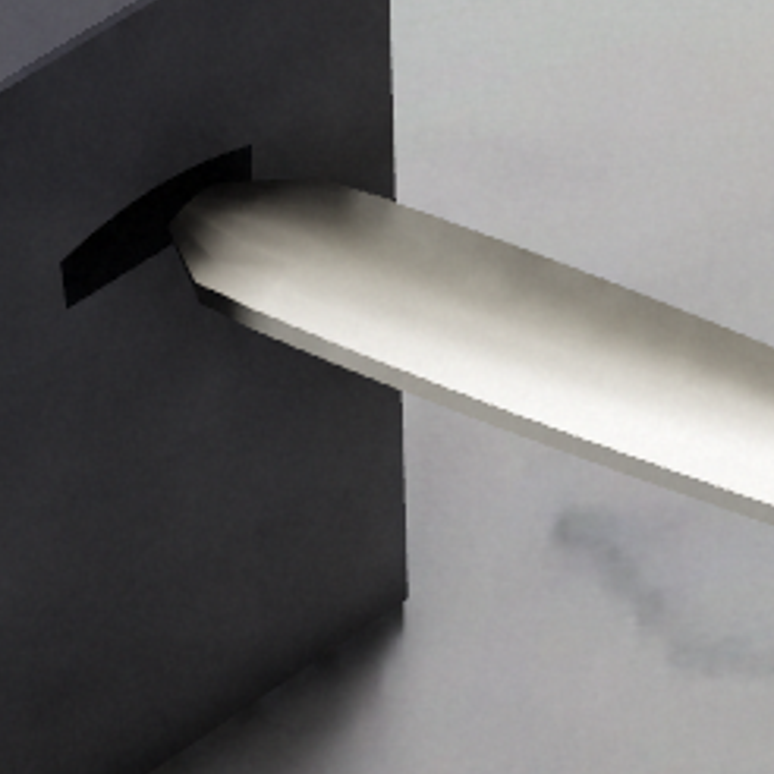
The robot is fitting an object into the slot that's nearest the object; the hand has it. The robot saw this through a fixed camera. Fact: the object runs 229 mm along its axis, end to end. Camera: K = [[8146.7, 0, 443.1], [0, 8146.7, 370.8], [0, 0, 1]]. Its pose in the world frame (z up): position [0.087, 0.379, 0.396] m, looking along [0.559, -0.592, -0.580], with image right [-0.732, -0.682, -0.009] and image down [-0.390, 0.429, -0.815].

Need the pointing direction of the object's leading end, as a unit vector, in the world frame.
[0.99, 0.16, 0.01]
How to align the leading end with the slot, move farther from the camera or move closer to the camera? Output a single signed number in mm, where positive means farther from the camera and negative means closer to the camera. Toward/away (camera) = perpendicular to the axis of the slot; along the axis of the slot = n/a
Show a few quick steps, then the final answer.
Leading end at (192, 210), slot at (157, 219)
Gap along the axis ≈ 3.6 mm
Pushed straight in, it lands at (158, 192)
Its miss has a component of 12.4 px closer to the camera
Scale that way ≈ 7.93 px/mm
Offset = 12.4 / 7.93 = 1.6 mm
Answer: 1.6
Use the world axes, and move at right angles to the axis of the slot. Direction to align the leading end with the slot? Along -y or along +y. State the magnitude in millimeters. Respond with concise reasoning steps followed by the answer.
Move down in the image ≈ 1.8 mm, along [0.00, 0.70, -0.72]
Move farther from the camera ≈ 1.6 mm, along [0.00, -0.72, -0.70]
y: 1.8 × 0.7 + 1.6 × -0.72 = 0.1 mm
Answer: +y, 0.1 mm
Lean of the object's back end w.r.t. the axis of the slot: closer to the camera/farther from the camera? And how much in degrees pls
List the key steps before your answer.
Leading end at (192, 210)
30 mm back along its center line: (530, 340)
If it were straight, that would be at (488, 367)
The difference has a component of 28.2 px farther from the camera
At about 7.64 px/mm, that's 28.2 / 7.64 = 3.7 mm
Its back end leans asin(3.7 / 30) = 7° that way, so its leading end points closer to the camera
Answer: Farther, 7°
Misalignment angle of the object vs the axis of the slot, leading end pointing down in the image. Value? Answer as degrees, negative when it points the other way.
6
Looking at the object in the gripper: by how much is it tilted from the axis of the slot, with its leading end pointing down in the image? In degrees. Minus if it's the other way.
6
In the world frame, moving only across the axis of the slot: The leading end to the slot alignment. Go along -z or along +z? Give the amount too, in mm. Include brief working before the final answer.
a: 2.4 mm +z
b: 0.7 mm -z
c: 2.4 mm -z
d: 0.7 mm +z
Move down in the image ≈ 1.8 mm, along [0.00, 0.70, -0.72]
Move farther from the camera ≈ 1.6 mm, along [0.00, -0.72, -0.70]
z: 1.8 × -0.72 + 1.6 × -0.7 = -2.4 mm
Answer: c
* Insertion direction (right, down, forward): [-0.73, -0.39, 0.56]
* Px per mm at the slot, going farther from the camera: 7.9
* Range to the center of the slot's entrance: 61.0 cm
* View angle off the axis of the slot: 54°
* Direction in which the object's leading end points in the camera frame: [-0.83, -0.32, 0.45]
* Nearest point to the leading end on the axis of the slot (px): (192, 237)
